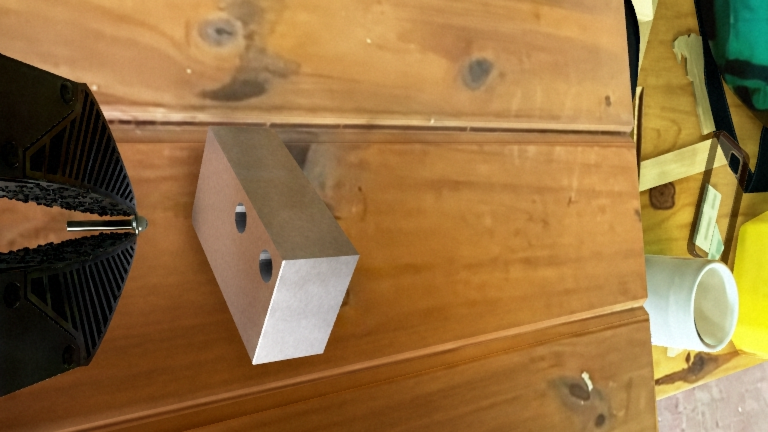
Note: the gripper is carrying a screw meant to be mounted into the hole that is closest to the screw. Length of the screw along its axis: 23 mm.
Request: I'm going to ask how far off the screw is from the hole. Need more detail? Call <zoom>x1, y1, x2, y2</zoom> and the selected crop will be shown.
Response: <zoom>10, 40, 320, 350</zoom>
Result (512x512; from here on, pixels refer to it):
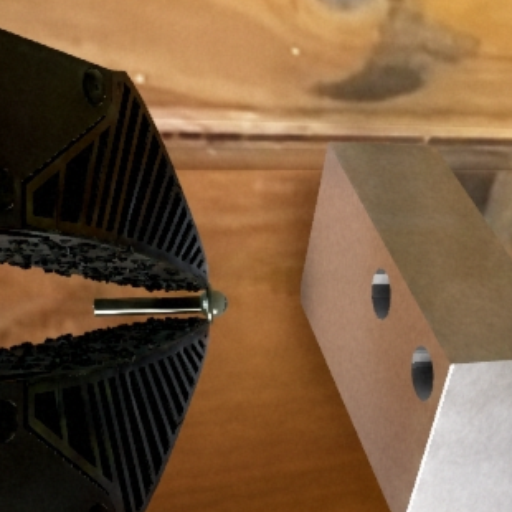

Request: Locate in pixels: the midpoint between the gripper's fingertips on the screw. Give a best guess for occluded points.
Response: (172, 304)

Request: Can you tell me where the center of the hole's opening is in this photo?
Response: (381, 294)

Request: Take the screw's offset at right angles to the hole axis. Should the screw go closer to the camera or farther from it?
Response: Farther

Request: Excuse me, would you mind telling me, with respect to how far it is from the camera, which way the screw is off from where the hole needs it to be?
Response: Too near the camera

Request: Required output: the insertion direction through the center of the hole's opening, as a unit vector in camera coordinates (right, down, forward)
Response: [0.83, -0.03, 0.55]

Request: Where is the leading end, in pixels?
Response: (227, 303)

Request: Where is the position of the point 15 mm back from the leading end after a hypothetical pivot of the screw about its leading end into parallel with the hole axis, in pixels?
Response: (141, 305)

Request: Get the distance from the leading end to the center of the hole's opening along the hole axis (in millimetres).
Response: 33.1

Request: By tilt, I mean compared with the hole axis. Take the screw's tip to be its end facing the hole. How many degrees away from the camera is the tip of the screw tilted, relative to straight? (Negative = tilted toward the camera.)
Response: -12°

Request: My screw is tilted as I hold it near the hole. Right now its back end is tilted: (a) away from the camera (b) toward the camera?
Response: a

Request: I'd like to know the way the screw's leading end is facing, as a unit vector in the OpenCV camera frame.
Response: [0.93, -0.03, 0.37]
